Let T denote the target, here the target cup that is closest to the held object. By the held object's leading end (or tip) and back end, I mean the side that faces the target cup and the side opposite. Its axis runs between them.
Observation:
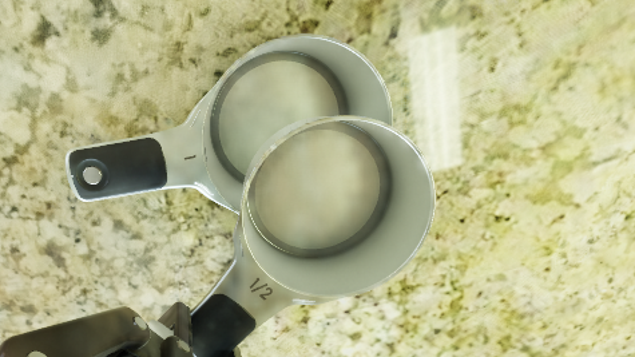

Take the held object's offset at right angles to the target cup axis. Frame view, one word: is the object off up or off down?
down
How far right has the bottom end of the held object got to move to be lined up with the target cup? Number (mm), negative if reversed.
-9.6
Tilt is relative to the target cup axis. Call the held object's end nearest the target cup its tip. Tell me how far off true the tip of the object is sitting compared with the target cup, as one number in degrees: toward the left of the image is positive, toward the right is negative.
-2°
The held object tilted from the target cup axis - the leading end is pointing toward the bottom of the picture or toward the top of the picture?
down
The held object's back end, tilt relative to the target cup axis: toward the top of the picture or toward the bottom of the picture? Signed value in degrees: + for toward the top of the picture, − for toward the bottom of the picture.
2
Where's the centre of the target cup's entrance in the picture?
(295, 139)
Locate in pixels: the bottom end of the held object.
(316, 191)
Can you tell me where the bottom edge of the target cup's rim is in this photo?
(287, 226)
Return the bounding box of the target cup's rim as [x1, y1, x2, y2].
[202, 39, 390, 225]
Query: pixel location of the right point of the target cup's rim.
(389, 140)
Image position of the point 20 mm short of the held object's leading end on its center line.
(326, 204)
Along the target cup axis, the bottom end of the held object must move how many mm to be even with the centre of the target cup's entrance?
8.0 mm
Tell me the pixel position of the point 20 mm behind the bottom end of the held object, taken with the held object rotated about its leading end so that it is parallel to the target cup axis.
(328, 206)
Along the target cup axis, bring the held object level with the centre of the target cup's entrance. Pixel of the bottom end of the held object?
(311, 186)
